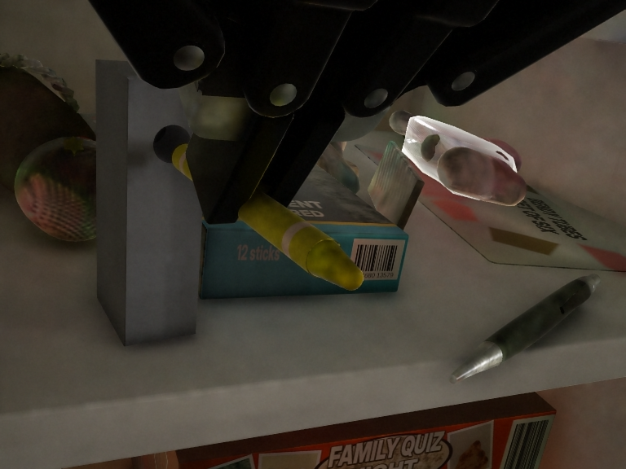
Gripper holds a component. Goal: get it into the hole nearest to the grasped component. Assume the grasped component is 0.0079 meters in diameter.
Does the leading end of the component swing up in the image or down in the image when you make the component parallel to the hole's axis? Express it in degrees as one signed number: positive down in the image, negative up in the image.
0
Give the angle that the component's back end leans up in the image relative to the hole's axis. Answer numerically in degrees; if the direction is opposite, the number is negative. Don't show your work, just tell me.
0
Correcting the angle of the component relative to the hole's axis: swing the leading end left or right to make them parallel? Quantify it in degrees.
0 deg
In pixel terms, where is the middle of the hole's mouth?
[172, 144]
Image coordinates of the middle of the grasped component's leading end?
[183, 155]
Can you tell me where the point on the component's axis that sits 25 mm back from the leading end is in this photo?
[218, 181]
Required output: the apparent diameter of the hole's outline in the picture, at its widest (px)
39
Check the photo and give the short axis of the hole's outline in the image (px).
37
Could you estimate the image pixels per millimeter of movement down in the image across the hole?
3.4
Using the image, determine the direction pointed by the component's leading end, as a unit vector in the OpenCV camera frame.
[-0.51, -0.35, 0.79]
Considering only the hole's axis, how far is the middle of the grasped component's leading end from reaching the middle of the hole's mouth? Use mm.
6.8 mm
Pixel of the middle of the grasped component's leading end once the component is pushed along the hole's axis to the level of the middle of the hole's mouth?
[175, 149]
